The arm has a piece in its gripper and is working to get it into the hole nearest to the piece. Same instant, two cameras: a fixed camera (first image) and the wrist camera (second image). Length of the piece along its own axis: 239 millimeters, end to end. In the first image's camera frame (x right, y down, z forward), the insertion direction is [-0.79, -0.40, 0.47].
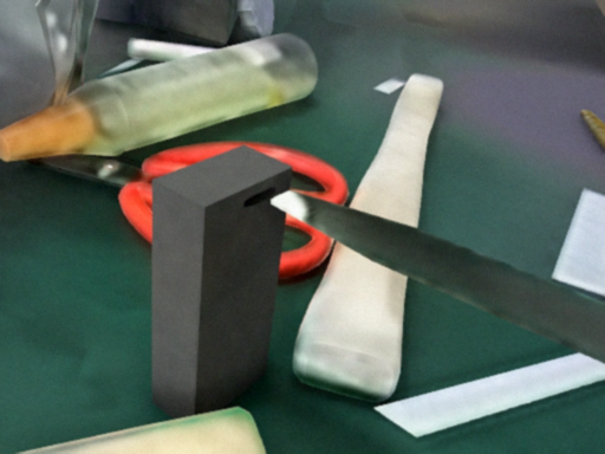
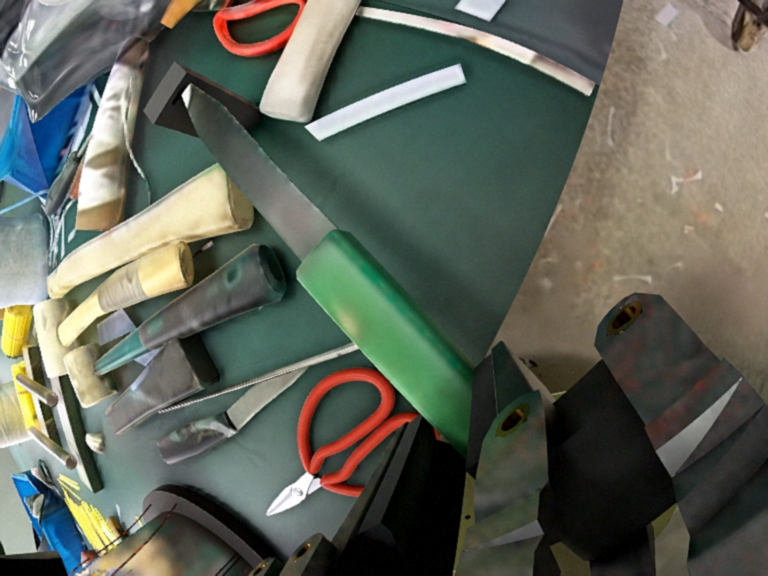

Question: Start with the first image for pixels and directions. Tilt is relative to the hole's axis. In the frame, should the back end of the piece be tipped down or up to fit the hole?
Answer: down
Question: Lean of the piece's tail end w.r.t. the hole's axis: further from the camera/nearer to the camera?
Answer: Nearer
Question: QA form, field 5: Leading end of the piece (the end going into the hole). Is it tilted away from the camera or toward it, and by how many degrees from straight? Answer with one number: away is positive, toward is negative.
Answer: 2°
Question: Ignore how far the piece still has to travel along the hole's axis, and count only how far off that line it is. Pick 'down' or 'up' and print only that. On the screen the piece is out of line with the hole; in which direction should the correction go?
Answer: down
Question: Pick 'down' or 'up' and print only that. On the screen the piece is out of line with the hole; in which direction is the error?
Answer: up
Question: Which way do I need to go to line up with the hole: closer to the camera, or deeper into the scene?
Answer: Closer to the camera.
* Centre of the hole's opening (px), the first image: (260, 197)
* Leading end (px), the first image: (280, 196)
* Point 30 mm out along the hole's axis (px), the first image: (359, 246)
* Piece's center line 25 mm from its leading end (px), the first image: (363, 231)
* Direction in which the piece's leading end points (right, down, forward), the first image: [-0.79, -0.35, 0.50]
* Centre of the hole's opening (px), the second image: (179, 95)
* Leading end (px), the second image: (186, 89)
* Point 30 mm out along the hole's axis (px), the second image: (202, 120)
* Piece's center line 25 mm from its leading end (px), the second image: (205, 109)
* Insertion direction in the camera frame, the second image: [-0.70, -0.71, 0.13]
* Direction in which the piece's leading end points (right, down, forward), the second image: [-0.68, -0.71, 0.18]
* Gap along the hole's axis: 3 mm
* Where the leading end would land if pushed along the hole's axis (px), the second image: (184, 87)
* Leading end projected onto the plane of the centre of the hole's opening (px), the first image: (272, 192)
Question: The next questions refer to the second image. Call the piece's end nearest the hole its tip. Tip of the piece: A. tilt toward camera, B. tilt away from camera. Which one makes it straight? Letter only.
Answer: A
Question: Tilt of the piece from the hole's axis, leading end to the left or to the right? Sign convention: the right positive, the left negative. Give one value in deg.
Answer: 1
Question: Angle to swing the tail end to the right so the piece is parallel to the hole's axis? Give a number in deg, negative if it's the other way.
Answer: 1
